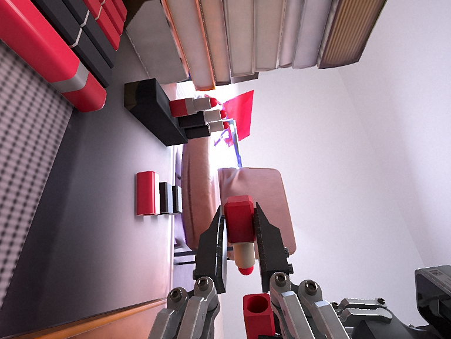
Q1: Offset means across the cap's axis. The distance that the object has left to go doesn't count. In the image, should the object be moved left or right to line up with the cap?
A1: Right
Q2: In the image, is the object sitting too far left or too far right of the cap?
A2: Left
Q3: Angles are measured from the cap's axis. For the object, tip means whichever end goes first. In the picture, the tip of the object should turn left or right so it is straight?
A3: right
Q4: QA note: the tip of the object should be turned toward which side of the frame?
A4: Right
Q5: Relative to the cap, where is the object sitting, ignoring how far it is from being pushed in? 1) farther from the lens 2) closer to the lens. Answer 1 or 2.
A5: 1
